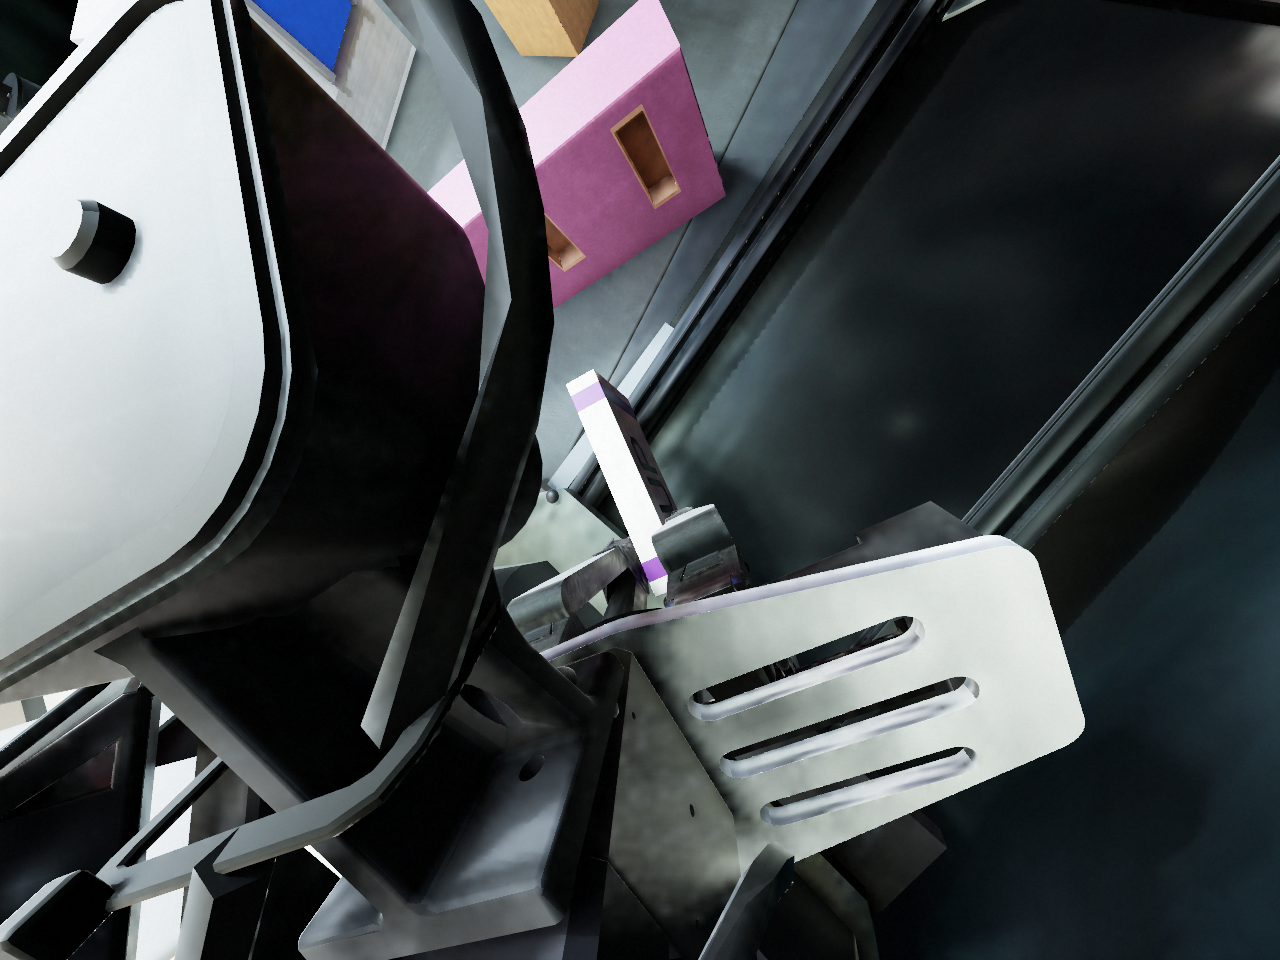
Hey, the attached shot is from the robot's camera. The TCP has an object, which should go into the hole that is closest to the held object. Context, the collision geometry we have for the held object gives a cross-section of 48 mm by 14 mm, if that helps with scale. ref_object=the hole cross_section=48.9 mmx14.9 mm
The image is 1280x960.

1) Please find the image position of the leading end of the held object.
(599, 392)

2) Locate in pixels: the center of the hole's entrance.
(548, 238)

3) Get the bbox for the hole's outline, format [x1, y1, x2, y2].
[507, 199, 583, 269]

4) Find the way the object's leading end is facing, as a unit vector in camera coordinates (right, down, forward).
[-0.39, -0.90, 0.18]

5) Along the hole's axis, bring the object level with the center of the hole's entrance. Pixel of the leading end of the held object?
(543, 227)

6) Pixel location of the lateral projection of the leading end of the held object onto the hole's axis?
(602, 397)

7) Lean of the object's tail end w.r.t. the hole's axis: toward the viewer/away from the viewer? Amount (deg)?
away, 1°

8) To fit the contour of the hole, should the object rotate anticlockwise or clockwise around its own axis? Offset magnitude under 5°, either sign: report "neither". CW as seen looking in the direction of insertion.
anticlockwise

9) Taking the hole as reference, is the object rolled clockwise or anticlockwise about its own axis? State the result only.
clockwise

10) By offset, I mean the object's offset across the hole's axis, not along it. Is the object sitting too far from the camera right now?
No

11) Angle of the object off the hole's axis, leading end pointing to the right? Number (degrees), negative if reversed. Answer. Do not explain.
-5

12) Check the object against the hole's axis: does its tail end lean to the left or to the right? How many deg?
right, 5°
